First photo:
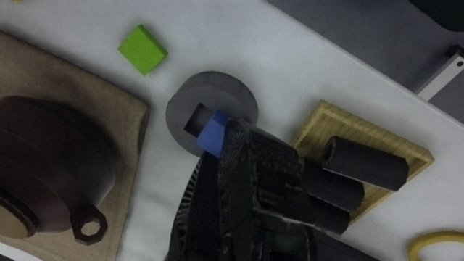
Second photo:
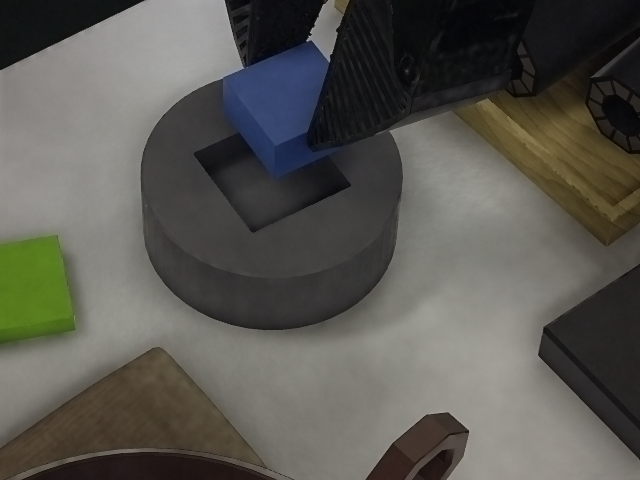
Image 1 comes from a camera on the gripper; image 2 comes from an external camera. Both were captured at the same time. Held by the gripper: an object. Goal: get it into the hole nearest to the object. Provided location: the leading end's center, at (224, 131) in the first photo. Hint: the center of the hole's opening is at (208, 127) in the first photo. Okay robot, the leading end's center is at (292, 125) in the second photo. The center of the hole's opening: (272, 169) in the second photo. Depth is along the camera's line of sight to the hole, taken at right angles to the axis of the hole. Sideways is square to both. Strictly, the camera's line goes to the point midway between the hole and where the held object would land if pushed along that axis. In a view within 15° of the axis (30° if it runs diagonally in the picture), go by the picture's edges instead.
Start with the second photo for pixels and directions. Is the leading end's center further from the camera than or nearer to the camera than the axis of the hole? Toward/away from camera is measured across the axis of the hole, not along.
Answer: further
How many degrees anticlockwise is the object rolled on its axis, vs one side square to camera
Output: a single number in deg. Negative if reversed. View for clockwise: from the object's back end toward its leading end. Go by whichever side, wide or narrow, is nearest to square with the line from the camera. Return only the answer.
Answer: 32
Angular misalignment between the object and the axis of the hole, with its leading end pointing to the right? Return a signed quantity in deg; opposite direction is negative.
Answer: 0
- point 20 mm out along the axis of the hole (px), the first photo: (198, 146)
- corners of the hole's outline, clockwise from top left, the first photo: (199, 102), (235, 124), (216, 149), (183, 129)
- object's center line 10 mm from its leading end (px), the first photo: (220, 140)
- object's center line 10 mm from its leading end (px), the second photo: (293, 97)
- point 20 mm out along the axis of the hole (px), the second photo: (273, 114)
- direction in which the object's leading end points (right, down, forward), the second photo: [-0.03, 0.61, 0.79]
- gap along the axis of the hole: 3.2 mm
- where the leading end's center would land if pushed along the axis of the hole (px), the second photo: (292, 134)
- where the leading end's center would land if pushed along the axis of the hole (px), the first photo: (225, 128)
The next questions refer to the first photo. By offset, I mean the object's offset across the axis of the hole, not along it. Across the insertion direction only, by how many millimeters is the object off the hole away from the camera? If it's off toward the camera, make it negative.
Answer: -5.2 mm
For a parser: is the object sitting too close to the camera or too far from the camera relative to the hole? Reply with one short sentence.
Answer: It is too close to the camera.
